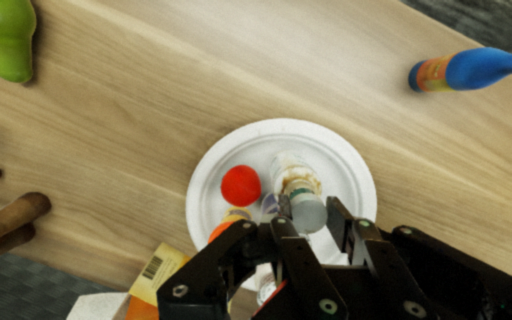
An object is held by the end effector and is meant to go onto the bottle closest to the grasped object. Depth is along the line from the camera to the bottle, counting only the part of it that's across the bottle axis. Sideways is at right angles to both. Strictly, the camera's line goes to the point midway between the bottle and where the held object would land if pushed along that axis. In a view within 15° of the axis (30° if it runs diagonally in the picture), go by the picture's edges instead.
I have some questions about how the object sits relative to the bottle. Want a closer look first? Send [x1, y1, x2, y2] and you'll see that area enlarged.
[250, 160, 350, 260]
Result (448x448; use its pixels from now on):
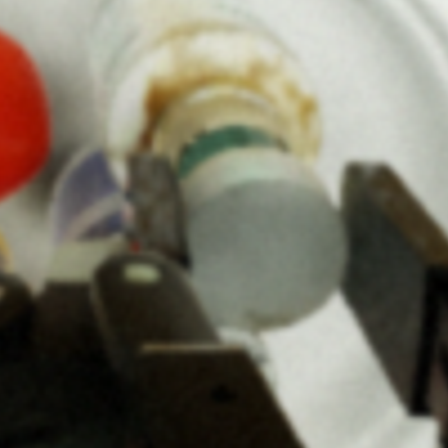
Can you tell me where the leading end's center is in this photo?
(249, 222)
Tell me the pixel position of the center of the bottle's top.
(233, 177)
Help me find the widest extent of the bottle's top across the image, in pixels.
124
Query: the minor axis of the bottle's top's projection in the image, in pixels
114
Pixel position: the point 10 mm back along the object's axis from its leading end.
(261, 252)
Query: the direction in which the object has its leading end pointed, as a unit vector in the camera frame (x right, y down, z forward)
[0.02, -0.24, 0.97]
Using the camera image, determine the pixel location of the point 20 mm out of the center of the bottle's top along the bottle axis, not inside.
(257, 232)
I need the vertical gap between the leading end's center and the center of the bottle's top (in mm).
9.7
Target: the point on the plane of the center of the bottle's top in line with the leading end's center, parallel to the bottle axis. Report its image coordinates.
(238, 197)
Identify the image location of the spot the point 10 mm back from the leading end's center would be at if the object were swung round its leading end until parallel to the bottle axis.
(262, 253)
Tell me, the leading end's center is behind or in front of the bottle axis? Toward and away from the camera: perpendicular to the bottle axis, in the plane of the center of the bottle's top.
behind
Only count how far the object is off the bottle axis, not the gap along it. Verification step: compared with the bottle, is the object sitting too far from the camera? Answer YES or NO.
YES
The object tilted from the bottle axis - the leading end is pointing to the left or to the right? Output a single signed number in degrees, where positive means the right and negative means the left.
0
